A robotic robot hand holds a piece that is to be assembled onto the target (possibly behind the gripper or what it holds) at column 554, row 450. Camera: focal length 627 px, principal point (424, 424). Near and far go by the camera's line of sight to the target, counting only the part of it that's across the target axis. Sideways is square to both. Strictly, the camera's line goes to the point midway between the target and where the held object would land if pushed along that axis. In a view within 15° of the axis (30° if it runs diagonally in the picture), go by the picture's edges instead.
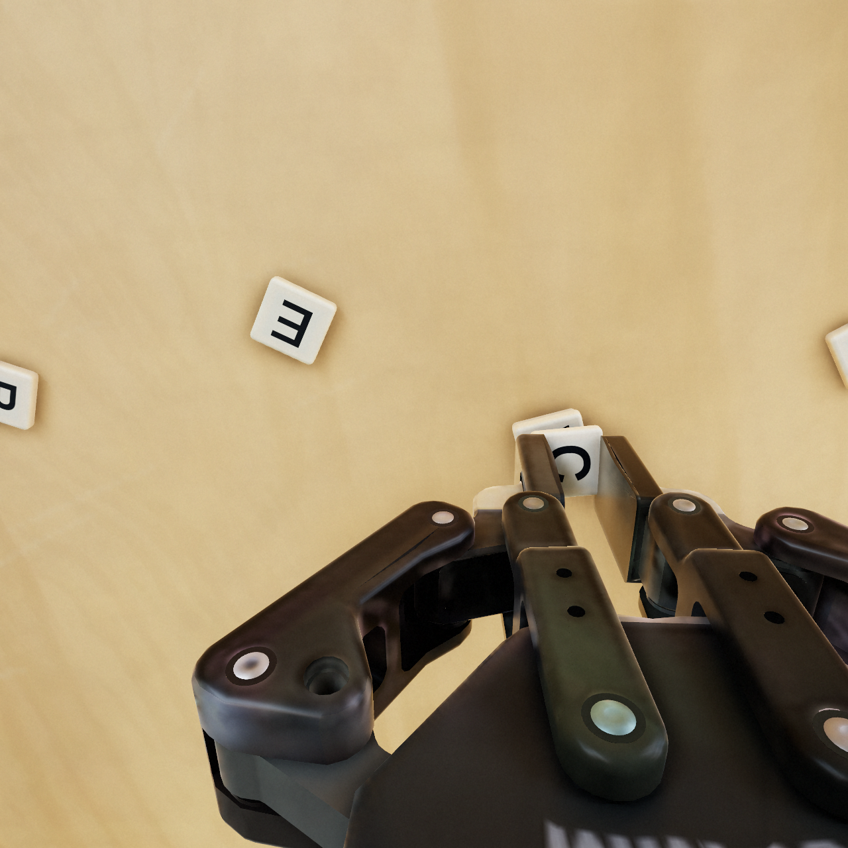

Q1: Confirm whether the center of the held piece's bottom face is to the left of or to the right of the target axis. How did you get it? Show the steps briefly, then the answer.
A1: Leading end at (566, 460), target at (554, 450)
Gap along the axis ≈ 7.6 mm
Pushed straight on, it lands at (561, 447)
Its miss has a component of 7.8 px right
Scale that way ≈ 3.6 px/mm
Offset = 7.8 / 3.6 = 2.2 mm
=> right

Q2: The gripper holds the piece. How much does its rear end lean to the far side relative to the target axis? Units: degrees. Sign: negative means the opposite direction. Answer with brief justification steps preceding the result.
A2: If it were straight, the piece would be seen about 30° from end-on
It's seen about 21° from end-on
Its rear end leans 30 - 21 = 9° to the near side, so its leading end points to the far side
=> -9

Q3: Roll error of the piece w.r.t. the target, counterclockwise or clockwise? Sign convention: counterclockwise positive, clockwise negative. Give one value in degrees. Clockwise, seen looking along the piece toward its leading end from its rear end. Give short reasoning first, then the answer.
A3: Across its leading end, its midline runs from (531, 463) to (601, 457)
Matched to the target, that would run from (532, 469) to (600, 451)
So it's rolled about 10° clockwise
=> -10

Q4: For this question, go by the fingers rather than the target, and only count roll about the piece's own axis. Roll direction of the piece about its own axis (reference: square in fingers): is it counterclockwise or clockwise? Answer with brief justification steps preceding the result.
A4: Across its leading end, its midline runs from (531, 463) to (601, 457)
Square in the fingers, that would run from (531, 459) to (601, 460)
So it's rolled about 6° counterclockwise
=> counterclockwise

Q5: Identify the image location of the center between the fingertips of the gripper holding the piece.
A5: (567, 467)

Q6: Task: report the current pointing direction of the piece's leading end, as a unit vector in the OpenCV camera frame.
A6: [0.05, -0.26, 0.96]

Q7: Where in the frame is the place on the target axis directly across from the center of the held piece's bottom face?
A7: (558, 463)

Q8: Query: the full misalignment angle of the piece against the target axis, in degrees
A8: 10°
